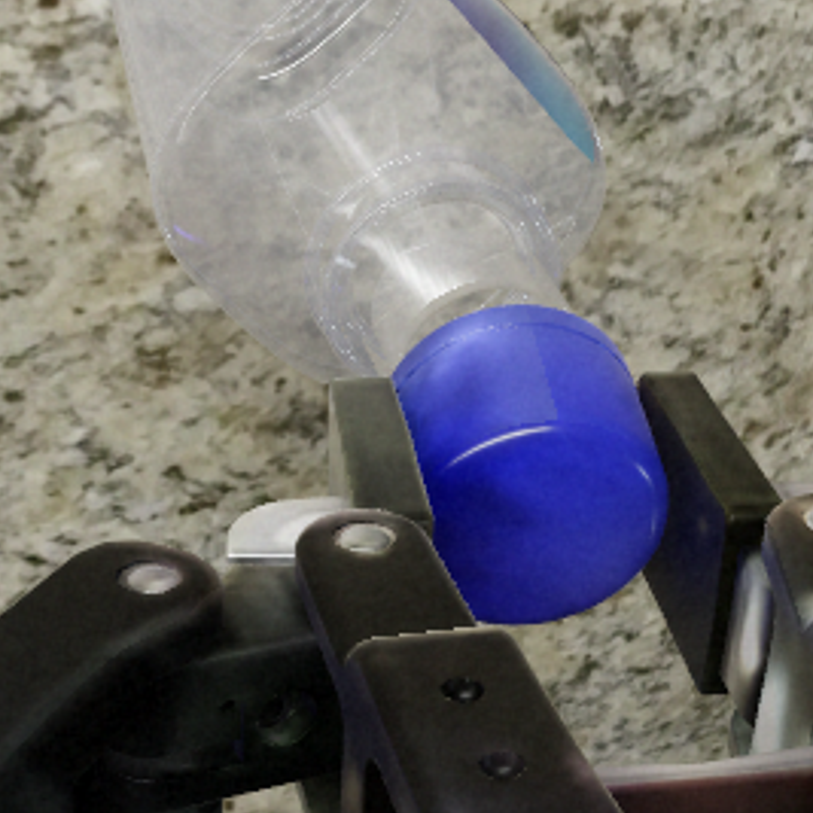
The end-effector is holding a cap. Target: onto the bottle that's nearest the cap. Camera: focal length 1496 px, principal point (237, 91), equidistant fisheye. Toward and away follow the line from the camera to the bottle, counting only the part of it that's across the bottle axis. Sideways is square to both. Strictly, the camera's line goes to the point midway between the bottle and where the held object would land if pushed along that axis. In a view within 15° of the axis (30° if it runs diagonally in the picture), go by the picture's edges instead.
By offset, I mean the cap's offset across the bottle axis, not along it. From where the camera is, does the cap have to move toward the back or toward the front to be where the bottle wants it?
front
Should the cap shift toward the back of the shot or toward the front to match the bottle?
Toward the front
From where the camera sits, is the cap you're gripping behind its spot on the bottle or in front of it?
Behind
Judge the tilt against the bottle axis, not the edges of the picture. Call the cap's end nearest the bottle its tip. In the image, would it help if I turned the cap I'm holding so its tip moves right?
No
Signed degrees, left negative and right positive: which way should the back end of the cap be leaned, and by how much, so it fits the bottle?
+9°
